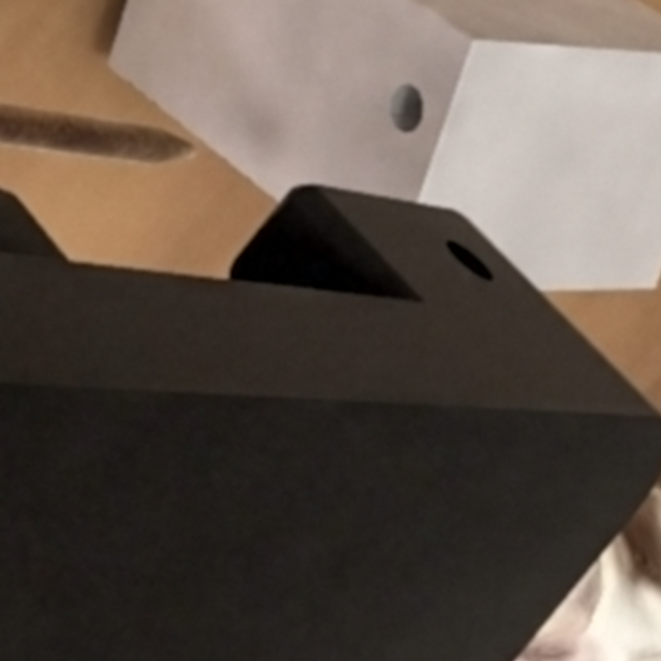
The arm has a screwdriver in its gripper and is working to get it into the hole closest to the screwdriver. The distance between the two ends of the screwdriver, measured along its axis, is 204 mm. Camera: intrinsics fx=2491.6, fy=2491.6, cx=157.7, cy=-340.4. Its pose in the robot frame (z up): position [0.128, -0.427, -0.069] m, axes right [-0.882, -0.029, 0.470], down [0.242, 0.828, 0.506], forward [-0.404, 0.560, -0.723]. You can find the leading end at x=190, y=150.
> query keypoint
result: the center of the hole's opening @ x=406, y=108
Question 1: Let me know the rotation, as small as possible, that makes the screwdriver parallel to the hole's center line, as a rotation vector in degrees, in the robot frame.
[6, 12, 15]

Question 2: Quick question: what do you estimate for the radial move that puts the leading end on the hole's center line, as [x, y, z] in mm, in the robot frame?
[-4.4, -9.0, 3.9]

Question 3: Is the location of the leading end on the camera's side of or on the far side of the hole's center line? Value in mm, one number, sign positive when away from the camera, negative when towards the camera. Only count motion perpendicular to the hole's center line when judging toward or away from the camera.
9

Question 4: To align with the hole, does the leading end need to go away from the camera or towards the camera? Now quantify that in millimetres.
9 mm towards

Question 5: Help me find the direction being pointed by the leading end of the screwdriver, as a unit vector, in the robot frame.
[-0.73, 0.64, -0.22]

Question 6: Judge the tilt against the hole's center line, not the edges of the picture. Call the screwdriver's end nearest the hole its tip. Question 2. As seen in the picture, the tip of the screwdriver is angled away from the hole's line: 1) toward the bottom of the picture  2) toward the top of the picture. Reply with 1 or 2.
1

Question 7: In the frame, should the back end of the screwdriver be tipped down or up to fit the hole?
down

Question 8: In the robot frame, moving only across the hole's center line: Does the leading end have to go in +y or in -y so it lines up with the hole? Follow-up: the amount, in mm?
9 mm -y

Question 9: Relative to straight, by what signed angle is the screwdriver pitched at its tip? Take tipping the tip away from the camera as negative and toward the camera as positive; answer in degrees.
-20°

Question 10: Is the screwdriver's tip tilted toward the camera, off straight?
No.

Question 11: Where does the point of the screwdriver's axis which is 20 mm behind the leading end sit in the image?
x=92, y=134

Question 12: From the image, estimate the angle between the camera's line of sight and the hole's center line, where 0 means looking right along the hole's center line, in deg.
46

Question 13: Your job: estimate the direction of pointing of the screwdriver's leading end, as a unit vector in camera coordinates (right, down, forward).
[0.52, 0.24, 0.82]

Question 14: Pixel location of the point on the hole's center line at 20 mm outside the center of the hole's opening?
x=273, y=102

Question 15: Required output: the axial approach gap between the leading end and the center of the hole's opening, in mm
24

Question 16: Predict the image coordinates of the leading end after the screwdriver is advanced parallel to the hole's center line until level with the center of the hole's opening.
x=350, y=155
